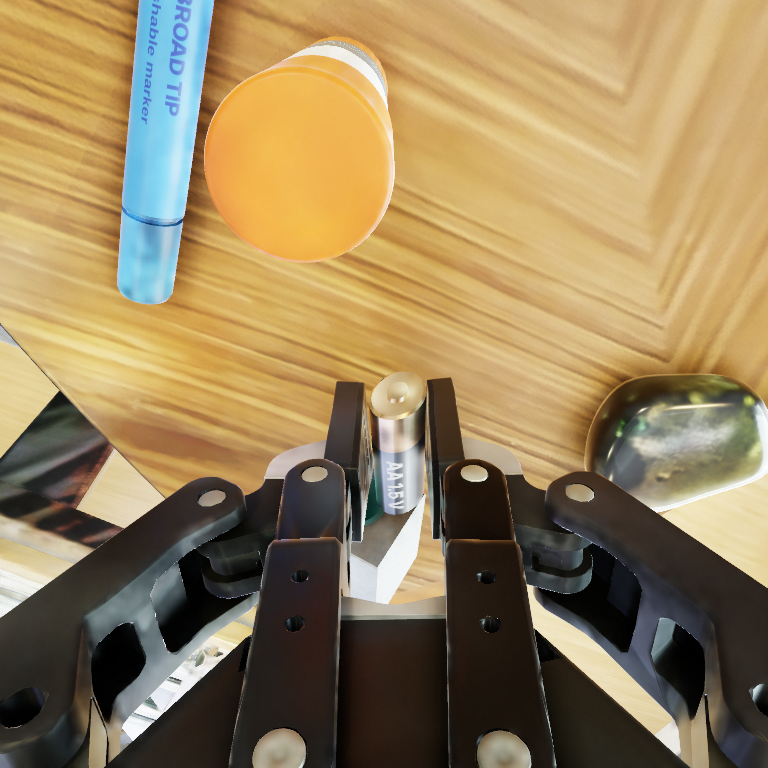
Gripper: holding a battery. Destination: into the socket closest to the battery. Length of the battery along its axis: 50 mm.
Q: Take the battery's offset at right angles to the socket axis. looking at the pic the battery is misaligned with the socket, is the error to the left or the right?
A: to the right

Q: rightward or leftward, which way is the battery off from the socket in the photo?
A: rightward

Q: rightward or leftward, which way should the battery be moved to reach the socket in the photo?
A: leftward

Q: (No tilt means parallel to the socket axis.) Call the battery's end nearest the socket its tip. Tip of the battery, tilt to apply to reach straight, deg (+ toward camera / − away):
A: 4.1°

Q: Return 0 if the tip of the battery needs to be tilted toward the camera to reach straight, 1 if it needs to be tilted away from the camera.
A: 0

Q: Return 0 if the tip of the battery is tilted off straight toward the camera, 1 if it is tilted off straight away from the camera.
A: 1

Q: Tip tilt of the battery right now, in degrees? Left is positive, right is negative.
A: -3.8°

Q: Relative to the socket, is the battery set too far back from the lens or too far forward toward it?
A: Too far back from the lens, 1.3 mm.
